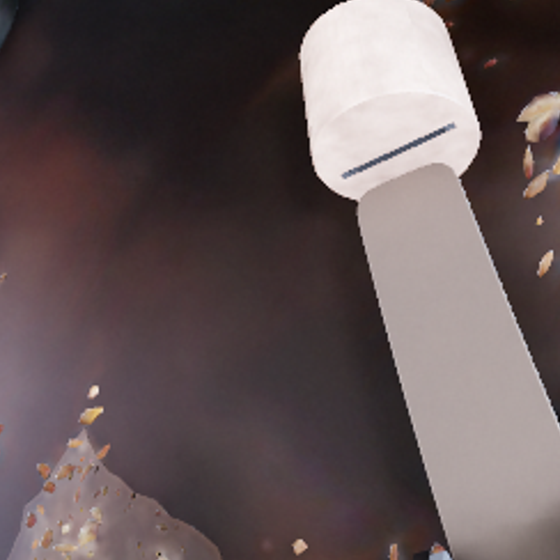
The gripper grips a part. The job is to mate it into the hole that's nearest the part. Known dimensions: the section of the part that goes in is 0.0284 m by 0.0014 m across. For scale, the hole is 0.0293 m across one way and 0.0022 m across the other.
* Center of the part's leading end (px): (400, 176)
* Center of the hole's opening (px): (397, 151)
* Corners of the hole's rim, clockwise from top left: (348, 171), (444, 126), (447, 131), (352, 175)
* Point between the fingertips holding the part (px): (524, 548)
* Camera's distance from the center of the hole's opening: 22.7 cm
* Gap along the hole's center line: 8.9 mm
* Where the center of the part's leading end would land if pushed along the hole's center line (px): (395, 151)

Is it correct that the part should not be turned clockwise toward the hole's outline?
Yes

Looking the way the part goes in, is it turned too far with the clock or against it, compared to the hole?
With it

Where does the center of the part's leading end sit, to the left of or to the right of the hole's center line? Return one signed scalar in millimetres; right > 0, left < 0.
-0.6

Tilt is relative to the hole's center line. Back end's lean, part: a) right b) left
a
